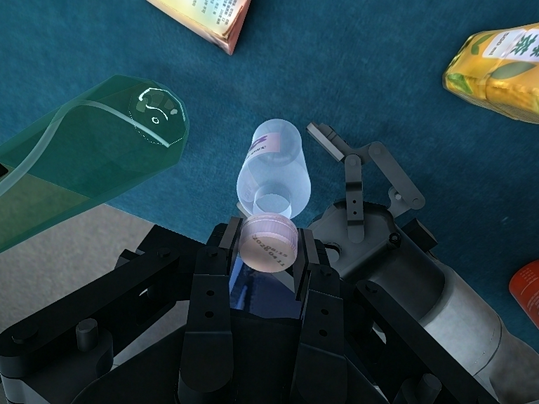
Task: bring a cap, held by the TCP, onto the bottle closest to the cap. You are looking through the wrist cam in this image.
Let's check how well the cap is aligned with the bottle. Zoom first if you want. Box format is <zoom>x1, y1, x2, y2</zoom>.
<zoom>220, 180, 320, 280</zoom>
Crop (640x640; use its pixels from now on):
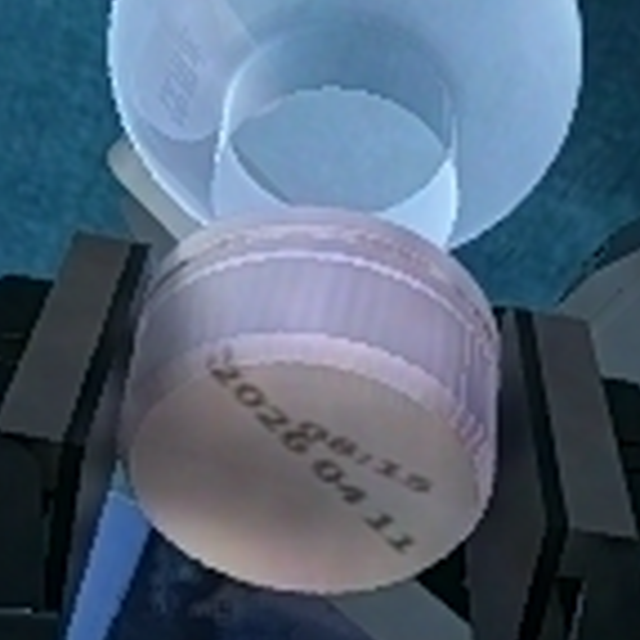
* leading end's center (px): [318, 339]
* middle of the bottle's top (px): [334, 197]
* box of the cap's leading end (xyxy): [140, 203, 499, 459]
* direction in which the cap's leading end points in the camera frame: [0.10, -0.63, 0.77]
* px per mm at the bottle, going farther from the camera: 8.5
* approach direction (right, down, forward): [0.06, -0.48, 0.87]
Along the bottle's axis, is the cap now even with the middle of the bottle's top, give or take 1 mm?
no
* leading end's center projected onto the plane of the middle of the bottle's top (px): [331, 211]
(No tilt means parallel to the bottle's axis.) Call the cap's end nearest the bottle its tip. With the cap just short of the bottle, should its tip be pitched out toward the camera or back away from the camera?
Back away from the camera
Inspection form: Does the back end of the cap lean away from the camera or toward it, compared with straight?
The back end leans 11° away from the camera.
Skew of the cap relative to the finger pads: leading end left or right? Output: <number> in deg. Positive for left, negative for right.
0
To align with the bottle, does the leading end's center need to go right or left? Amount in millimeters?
right, 0.1 mm
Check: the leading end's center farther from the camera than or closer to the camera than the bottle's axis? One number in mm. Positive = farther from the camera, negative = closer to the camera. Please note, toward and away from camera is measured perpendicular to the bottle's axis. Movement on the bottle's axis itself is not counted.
1.7
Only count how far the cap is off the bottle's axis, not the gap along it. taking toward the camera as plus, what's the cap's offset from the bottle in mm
-1.7 mm
